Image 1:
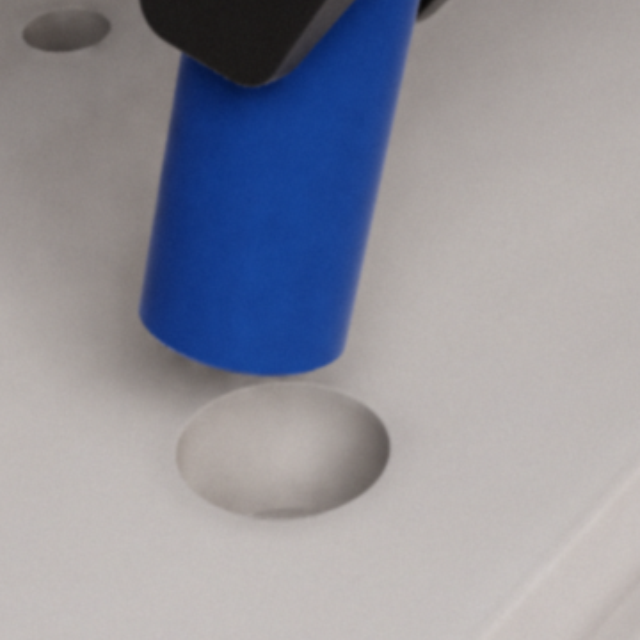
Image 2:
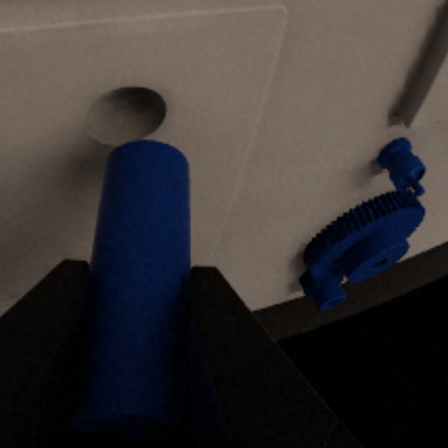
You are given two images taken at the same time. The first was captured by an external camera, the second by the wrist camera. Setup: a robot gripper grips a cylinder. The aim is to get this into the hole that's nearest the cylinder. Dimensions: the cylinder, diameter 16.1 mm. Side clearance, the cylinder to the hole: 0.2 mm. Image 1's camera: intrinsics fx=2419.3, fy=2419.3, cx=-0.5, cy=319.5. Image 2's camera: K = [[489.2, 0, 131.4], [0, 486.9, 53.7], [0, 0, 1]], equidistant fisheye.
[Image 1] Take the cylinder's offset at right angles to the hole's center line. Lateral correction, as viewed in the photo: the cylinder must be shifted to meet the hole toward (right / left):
Right

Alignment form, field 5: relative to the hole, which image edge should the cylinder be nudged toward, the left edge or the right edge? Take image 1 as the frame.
Right edge

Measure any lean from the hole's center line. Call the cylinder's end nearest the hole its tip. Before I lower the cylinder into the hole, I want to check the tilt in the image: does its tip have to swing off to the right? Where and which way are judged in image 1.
Yes

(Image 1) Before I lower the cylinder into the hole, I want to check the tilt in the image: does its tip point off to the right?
No

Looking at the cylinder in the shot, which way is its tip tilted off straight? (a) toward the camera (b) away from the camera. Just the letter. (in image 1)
a

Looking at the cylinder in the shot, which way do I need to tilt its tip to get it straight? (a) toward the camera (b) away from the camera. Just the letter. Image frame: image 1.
b

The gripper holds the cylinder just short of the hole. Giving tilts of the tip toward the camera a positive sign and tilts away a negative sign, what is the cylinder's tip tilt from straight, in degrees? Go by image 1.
+10°
